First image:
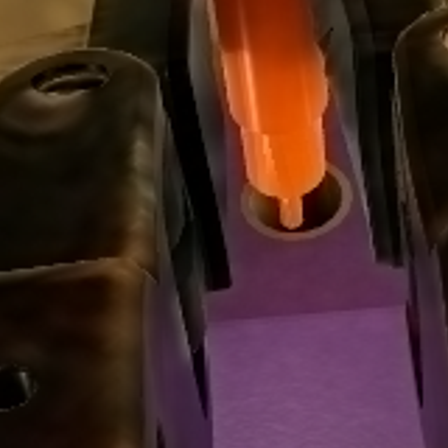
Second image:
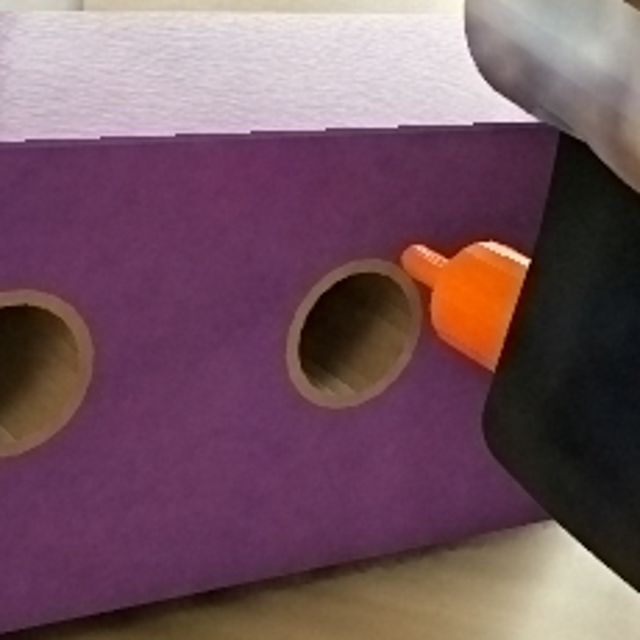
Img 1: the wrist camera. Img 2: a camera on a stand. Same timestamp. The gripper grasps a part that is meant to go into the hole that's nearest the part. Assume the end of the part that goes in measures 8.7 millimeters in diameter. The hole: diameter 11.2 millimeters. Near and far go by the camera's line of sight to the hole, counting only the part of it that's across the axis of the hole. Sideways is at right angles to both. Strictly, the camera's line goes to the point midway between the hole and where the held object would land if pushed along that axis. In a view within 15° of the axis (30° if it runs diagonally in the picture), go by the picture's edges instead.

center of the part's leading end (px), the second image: [408, 255]
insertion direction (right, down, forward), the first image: [0.15, 0.77, 0.62]
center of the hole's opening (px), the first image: [296, 197]
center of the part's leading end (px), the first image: [293, 224]
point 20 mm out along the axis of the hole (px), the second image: [500, 430]
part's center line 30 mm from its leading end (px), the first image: [264, 28]
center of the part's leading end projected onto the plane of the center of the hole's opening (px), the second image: [373, 234]
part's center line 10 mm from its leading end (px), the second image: [482, 297]
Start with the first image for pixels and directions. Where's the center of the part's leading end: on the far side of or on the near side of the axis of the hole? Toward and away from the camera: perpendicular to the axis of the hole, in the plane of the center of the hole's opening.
near side
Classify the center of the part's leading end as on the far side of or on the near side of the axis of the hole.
near side
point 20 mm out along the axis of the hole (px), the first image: [278, 76]
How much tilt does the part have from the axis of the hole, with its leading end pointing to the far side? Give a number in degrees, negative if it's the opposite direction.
1
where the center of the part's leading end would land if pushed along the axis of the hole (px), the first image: [297, 253]
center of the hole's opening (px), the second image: [355, 334]
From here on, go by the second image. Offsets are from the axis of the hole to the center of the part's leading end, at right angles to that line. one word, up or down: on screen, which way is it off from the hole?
up
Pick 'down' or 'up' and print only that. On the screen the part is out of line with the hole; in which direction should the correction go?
down
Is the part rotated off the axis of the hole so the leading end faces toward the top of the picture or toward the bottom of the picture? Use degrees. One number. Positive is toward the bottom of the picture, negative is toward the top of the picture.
1
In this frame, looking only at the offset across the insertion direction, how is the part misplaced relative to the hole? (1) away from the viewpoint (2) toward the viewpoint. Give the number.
2
